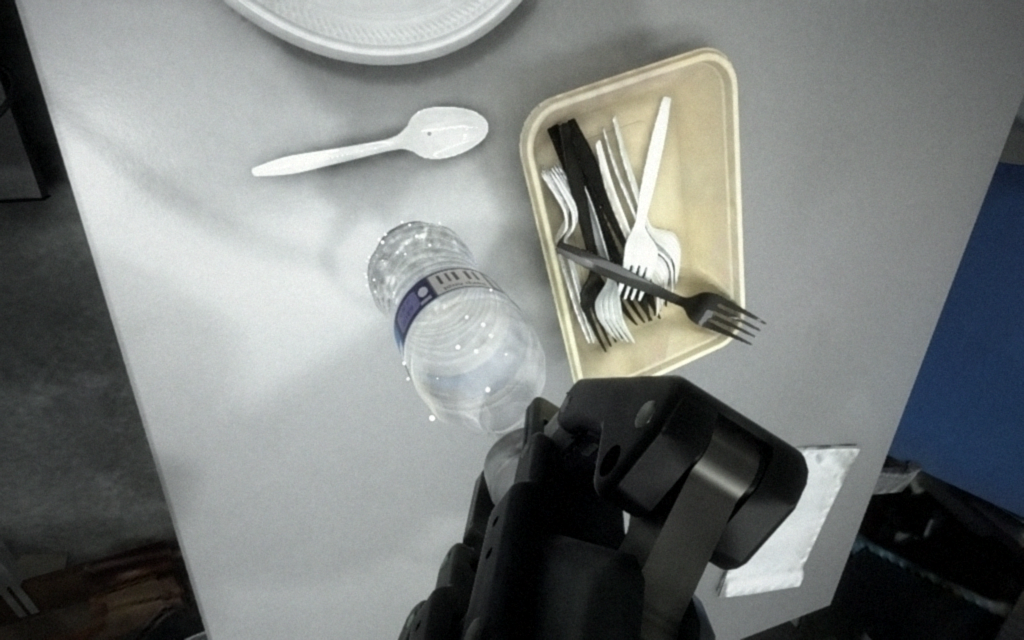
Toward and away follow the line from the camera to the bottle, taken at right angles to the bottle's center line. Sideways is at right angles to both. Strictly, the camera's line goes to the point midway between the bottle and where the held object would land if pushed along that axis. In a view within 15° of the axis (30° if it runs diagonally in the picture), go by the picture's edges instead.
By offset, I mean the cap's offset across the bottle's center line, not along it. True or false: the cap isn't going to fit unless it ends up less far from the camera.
False
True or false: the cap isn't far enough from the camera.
True
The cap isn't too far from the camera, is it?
No, it isn't.
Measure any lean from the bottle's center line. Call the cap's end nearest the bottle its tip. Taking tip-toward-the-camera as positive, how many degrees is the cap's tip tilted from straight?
-2.9 degrees
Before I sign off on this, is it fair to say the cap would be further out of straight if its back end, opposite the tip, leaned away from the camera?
No
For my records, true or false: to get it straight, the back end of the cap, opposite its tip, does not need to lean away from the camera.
False
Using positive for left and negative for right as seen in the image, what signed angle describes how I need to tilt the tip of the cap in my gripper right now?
6.0°
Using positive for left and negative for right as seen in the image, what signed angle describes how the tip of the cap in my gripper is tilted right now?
-6.0°
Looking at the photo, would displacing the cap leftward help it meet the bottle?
No
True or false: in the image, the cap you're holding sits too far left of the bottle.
True
